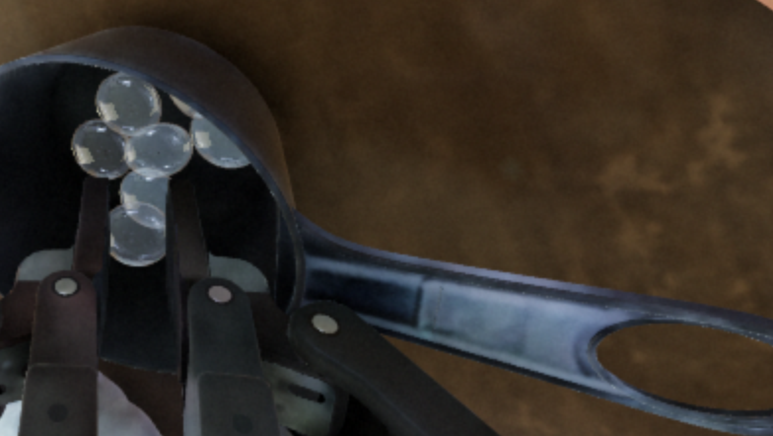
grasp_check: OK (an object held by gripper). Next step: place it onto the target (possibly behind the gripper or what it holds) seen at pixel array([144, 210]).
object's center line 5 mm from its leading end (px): (137, 237)
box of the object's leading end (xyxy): [104, 198, 169, 252]
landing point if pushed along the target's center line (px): (145, 210)
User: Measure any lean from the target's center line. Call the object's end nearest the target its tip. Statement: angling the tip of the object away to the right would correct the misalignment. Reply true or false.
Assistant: true
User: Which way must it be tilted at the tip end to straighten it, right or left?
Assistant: right
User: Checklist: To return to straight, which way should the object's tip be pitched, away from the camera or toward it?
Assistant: The tip should be pitched 10.9° toward the camera.
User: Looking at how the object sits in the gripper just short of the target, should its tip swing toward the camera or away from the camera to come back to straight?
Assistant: Its tip should swing 10.9° toward the camera.
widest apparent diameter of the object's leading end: 65 px
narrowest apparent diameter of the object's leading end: 54 px
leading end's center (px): (136, 225)
